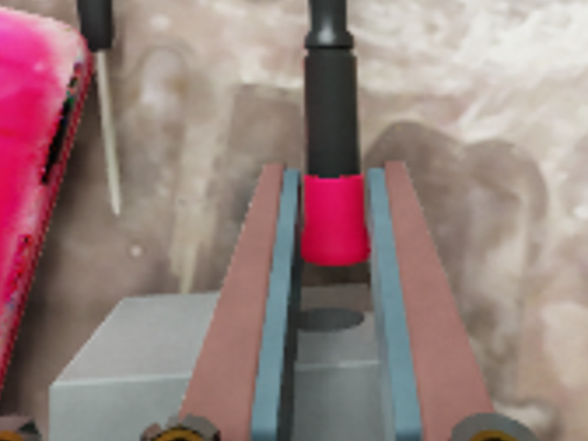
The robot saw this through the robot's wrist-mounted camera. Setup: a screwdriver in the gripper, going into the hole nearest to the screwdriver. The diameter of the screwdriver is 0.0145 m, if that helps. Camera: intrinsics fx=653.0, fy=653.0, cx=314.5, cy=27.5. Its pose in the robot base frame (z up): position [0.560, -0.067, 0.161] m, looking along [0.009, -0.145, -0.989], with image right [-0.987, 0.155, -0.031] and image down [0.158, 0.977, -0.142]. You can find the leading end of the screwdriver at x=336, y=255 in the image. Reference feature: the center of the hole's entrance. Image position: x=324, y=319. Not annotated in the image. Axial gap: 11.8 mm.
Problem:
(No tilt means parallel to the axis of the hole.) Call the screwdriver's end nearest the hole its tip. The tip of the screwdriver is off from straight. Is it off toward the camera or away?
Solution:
away
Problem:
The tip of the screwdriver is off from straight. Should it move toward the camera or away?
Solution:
toward
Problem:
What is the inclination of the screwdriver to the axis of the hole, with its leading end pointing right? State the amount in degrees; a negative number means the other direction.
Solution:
0
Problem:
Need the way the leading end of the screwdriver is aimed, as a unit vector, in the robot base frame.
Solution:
[0.13, 0.99, -0.07]
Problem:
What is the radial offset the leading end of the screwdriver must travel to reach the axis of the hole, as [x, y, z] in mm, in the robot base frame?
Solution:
[2.7, -0.3, 0.2]
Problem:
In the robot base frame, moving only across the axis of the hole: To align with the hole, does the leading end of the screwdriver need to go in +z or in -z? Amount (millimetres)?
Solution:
Hard to tell from this view: somewhere between 5.0 mm -z and 5.0 mm +z. I'd look again from closer, or from another side.
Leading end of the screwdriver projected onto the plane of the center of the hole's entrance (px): x=338, y=318
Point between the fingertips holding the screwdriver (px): x=335, y=215
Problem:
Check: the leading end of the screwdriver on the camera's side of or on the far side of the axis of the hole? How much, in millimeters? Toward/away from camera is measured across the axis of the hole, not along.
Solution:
Unclear from this view: probably between 7.0 mm to the camera's side and 3.0 mm to the far side. A closer look or another angle would help.
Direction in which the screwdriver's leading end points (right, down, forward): [0.03, 1.00, -0.07]
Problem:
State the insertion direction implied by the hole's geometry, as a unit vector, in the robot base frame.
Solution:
[0.12, 0.99, 0.00]
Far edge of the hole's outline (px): x=324, y=307
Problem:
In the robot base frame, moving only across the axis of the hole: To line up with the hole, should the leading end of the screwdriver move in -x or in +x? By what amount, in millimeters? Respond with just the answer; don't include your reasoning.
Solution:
+x, 2.7 mm
